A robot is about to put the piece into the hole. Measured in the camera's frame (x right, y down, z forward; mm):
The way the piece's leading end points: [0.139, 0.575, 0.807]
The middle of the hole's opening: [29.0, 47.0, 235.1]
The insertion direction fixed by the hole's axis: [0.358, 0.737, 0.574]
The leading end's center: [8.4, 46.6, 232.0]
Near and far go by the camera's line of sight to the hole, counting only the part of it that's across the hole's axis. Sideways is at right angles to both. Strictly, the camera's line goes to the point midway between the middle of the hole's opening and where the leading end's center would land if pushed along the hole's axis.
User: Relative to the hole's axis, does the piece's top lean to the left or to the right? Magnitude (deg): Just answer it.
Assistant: right, 7°
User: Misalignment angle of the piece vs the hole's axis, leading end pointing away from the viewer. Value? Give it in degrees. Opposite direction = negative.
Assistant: 20
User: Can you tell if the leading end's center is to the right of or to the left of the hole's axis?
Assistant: left
